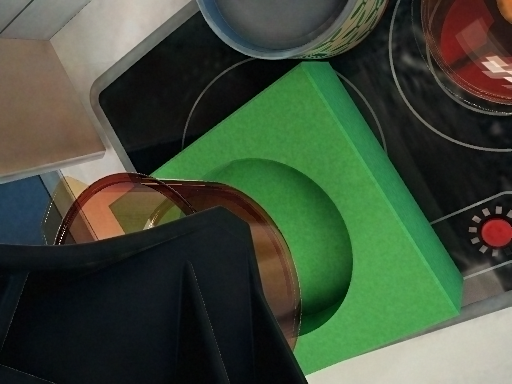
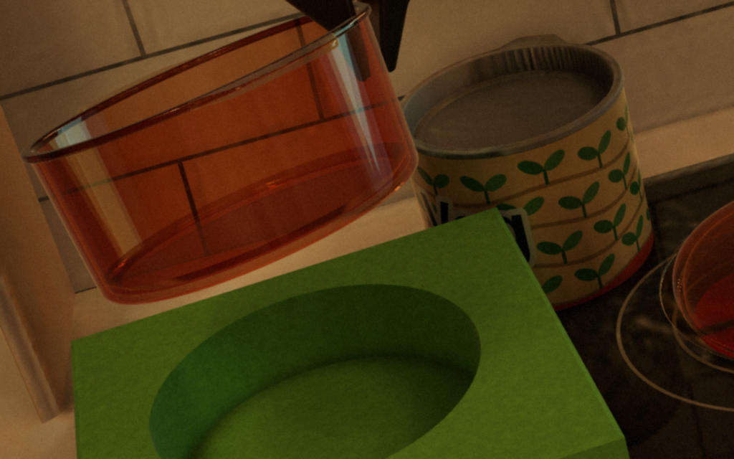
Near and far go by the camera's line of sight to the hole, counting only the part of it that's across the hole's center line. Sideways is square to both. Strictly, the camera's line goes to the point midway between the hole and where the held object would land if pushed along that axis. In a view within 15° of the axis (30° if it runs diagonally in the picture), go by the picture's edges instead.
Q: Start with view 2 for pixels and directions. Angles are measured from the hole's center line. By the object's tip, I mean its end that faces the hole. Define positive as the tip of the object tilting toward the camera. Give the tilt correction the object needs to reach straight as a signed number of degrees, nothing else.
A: -16.1
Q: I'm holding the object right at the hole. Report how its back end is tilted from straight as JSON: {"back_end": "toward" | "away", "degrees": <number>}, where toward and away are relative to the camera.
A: {"back_end": "away", "degrees": 16.1}
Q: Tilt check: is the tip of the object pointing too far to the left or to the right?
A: right
